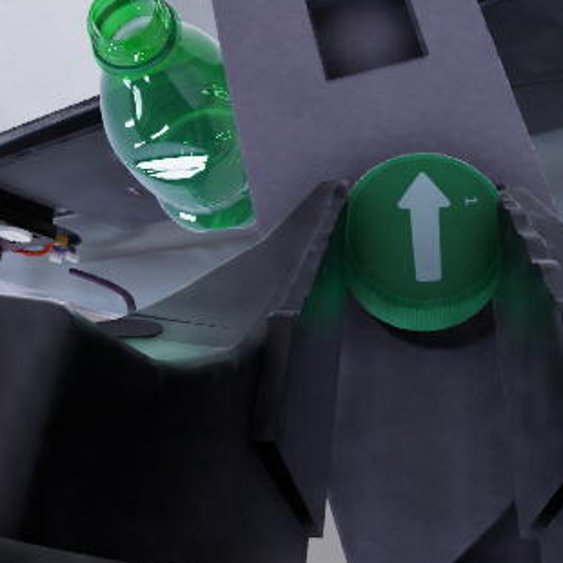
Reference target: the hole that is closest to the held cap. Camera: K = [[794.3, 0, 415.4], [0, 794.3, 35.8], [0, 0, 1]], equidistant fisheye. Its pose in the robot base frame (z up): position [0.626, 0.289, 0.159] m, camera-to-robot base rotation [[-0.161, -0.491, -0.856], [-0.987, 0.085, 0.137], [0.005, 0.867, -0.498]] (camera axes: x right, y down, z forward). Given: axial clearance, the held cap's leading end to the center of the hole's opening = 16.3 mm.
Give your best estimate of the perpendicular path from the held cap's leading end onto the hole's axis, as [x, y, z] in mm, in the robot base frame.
[-0.7, -3.8, -1.2]

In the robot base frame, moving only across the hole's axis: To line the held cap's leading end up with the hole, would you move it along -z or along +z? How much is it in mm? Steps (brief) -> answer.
Move right ≈ 3.8 mm, along [-0.17, -0.98, 0.01]
Move down in the image ≈ -1.2 mm, along [0.00, 0.01, 1.00]
z: 3.8 × 0.01 + -1.2 × 1.0 = -1.2 mm
Answer: -z, 1.2 mm

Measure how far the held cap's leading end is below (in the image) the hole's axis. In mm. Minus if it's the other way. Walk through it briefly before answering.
Leading end at (423, 252), hole at (440, 266)
Gap along the axis ≈ 16.3 mm
Pushed straight in, it lands at (421, 272)
Its miss has a component of 6.0 px down in the image
Scale that way ≈ 4.78 px/mm
Offset = 6.0 / 4.78 = 1.3 mm
Answer: +1.3

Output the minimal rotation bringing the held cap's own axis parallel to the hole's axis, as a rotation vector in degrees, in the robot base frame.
[-1, -6, 1]

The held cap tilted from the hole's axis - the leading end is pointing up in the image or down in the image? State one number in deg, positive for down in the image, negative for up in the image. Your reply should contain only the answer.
+6

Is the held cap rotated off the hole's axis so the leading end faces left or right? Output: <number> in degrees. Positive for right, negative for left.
-1

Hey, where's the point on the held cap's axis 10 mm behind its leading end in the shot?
(424, 232)

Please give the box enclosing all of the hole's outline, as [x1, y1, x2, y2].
[356, 188, 523, 349]

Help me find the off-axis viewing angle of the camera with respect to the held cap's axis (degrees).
21°

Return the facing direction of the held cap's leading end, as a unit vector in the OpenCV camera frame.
[-0.02, 0.59, 0.81]

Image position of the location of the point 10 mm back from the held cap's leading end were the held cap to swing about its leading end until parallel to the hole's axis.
(424, 238)
